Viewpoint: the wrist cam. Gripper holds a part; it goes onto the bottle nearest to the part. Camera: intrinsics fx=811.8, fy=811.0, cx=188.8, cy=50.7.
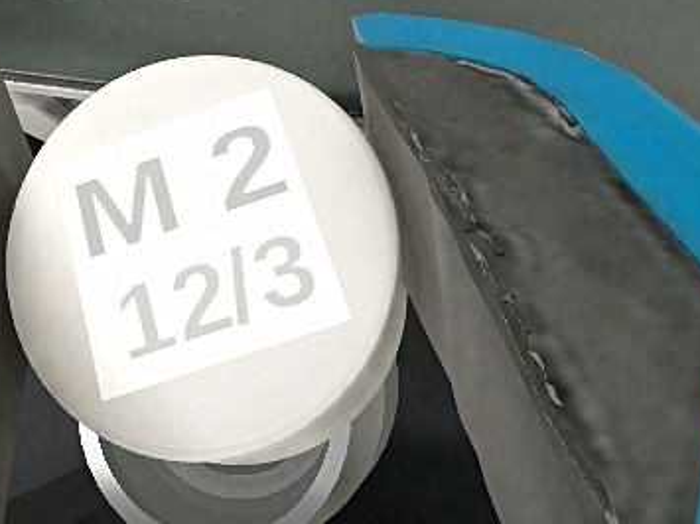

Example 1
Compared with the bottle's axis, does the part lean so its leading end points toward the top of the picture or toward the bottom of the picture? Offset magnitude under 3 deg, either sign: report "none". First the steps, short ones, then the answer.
Leading end at [237, 281]
20 mm back along its center line: [205, 249]
If it were straight, that would be at [211, 272]
The difference has a component of 23.5 px toward the top of the picture
At about 9.86 px/mm, that's 23.5 / 9.86 = 2.4 mm
Its tail end leans asin(2.4 / 20) = 7° that way, so its leading end points toward the bottom of the picture
Answer: down
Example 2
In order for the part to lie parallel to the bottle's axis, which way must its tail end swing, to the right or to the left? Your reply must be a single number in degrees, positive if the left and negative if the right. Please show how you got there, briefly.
Leading end at [237, 281]
20 mm back along its center line: [205, 249]
If it were straight, that would be at [211, 272]
The difference has a component of 6.8 px to the left
At about 9.44 px/mm, that's 6.8 / 9.44 = 0.7 mm
Its tail end leans asin(0.7 / 20) = 2° that way, so its leading end points to the right
Answer: -2
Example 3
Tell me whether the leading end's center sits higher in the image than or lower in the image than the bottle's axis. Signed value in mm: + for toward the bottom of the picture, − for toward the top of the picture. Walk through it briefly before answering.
Leading end at [237, 281], bottle at [209, 401]
Gap along the axis ≈ 3.6 mm
Pushed straight on, it lands at [241, 282]
Its miss has a component of 119.3 px toward the top of the picture
Scale that way ≈ 8.24 px/mm
Offset = 119.3 / 8.24 = 14.5 mm
Answer: -14.5
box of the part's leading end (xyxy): [83, 126, 406, 462]
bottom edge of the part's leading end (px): [237, 463]
